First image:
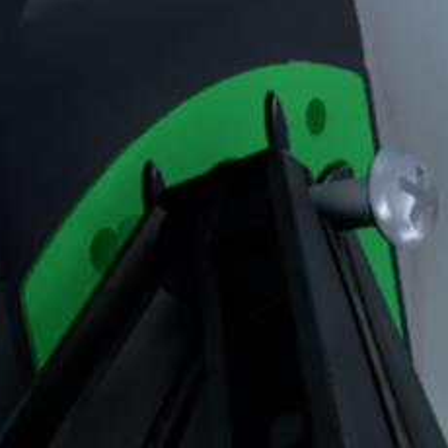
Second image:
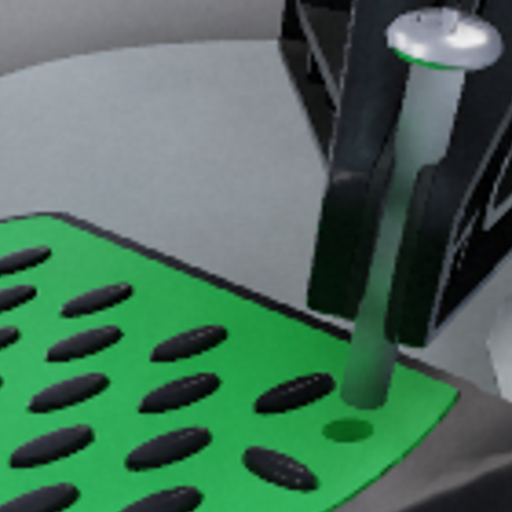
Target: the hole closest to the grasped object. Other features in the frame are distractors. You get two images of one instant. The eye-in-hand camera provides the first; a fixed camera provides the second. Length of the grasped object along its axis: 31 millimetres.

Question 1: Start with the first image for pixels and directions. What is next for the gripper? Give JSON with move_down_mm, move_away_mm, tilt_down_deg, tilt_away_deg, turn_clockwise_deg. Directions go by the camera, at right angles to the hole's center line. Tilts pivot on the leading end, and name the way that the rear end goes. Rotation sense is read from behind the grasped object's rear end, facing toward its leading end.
{"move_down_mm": 1.4, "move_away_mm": 0.9, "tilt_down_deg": 9, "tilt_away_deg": 9, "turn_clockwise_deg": 0}
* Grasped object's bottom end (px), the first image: x=132, y=238
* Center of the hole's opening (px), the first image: x=105, y=251
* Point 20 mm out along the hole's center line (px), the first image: x=294, y=270
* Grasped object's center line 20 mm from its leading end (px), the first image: x=304, y=211
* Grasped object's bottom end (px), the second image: x=362, y=397
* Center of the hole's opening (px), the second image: x=347, y=430
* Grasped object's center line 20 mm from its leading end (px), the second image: x=415, y=168
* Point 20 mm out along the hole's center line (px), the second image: x=344, y=196
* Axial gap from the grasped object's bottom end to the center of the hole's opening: 4 mm
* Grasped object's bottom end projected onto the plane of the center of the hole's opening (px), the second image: x=363, y=436
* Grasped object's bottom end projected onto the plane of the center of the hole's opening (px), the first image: x=101, y=235
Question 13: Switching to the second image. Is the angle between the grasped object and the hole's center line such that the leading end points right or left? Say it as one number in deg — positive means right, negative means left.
-11
